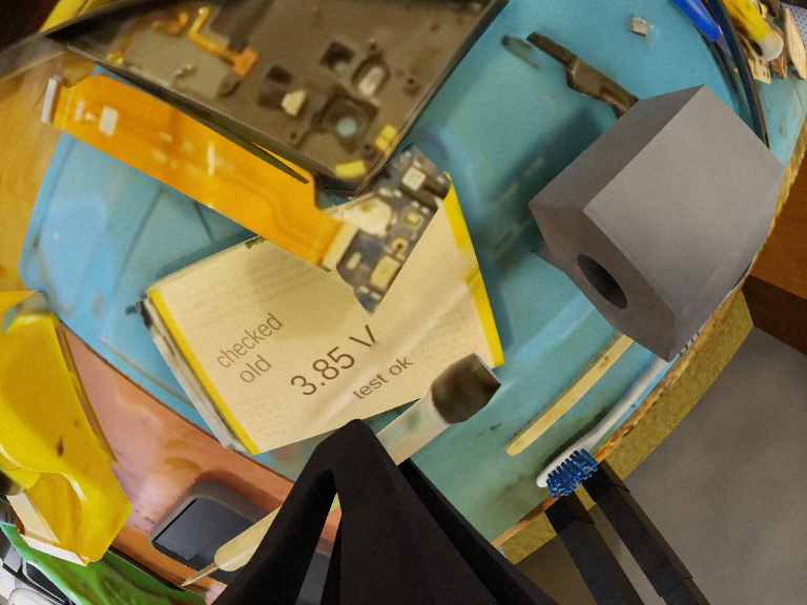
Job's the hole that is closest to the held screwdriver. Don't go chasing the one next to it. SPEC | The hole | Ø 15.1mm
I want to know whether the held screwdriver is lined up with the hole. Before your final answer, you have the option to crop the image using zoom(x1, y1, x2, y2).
zoom(350, 100, 750, 500)
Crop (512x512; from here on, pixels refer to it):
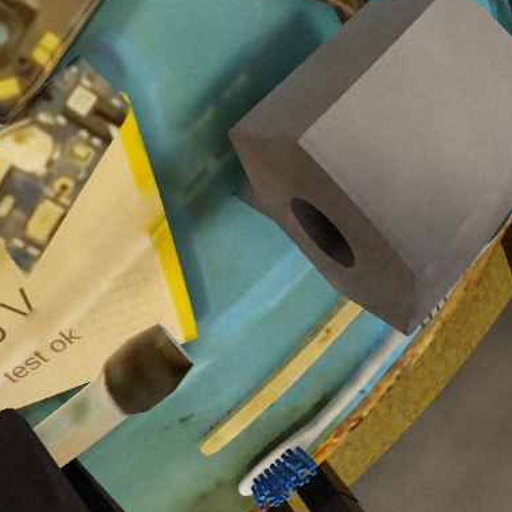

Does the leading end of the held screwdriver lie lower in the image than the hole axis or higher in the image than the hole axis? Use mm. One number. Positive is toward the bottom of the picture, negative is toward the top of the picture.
-3

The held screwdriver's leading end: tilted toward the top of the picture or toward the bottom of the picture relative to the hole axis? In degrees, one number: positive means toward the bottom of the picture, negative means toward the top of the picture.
-0.3

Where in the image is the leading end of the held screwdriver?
(176, 343)

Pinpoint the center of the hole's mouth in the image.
(322, 233)

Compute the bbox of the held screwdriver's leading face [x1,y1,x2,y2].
[156, 321, 195, 365]

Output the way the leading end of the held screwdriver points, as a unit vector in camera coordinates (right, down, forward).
[0.73, -0.67, -0.12]

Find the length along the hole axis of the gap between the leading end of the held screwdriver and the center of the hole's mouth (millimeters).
30 mm

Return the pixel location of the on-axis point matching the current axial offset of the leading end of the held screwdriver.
(188, 357)

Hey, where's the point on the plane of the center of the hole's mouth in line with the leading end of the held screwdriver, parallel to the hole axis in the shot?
(310, 219)
